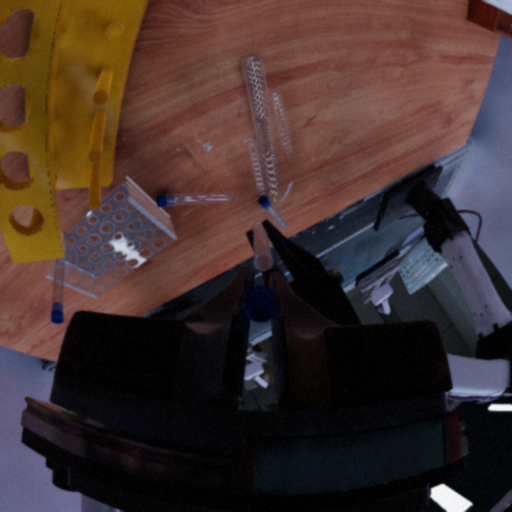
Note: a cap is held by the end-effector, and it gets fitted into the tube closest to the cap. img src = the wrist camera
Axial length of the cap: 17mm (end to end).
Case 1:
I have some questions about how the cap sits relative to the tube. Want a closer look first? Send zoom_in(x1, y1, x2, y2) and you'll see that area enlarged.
zoom_in(200, 230, 310, 340)
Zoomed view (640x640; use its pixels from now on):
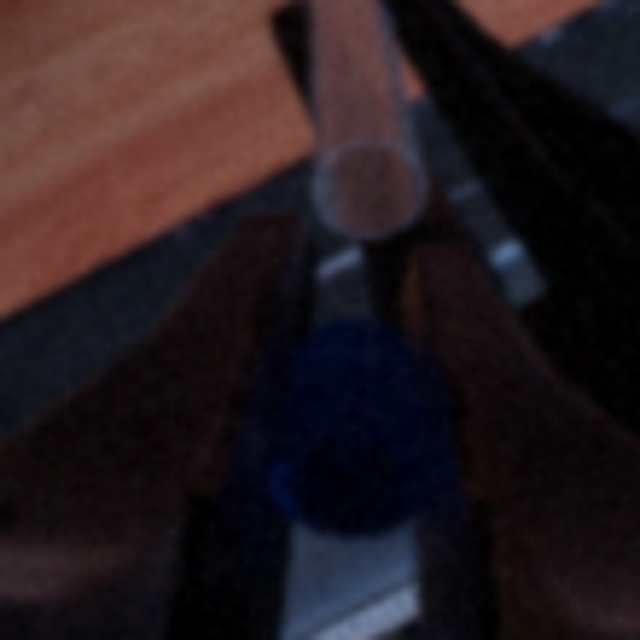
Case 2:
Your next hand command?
Swing the cap's tail end 5° right and 9° toward the camera, pivoting on its leading end. Shift the cap 3 mm right and 2 mm toward the camera. Then push it straight in.
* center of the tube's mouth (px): (369, 189)
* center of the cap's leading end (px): (354, 354)
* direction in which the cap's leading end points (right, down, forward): [0.04, -0.56, 0.83]
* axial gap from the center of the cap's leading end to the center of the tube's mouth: 29 mm
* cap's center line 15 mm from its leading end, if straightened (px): (362, 454)
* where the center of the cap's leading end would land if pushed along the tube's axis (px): (343, 208)
